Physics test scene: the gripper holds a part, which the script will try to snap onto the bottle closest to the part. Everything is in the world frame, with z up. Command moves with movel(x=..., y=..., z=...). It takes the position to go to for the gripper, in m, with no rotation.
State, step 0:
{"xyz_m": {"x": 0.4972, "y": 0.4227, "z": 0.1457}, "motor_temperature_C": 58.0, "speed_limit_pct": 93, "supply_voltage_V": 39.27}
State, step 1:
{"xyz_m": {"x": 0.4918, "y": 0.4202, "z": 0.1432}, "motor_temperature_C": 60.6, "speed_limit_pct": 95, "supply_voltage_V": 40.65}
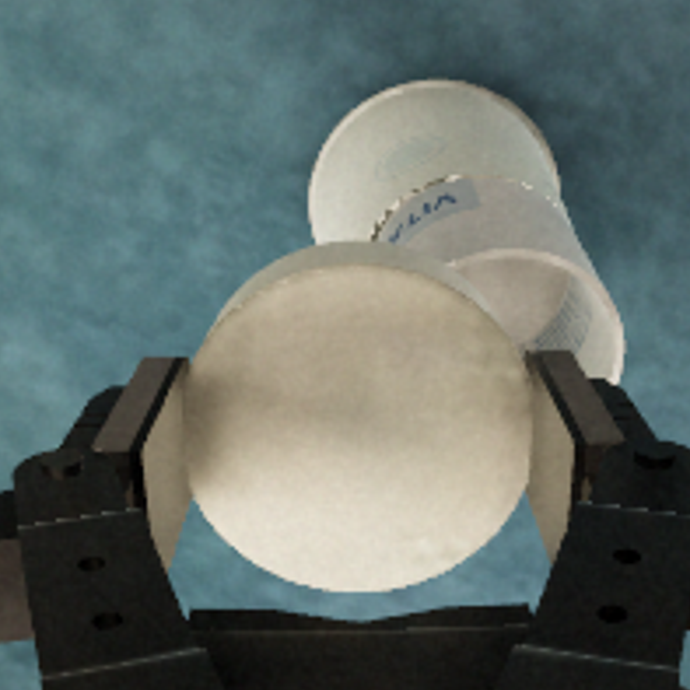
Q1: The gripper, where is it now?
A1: {"x": 0.4918, "y": 0.4202, "z": 0.1432}

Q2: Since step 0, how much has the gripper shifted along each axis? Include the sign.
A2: {"x": -0.0054, "y": -0.0025, "z": -0.0025}

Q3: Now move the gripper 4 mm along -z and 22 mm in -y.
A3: movel(x=0.4918, y=0.3982, z=0.1392)
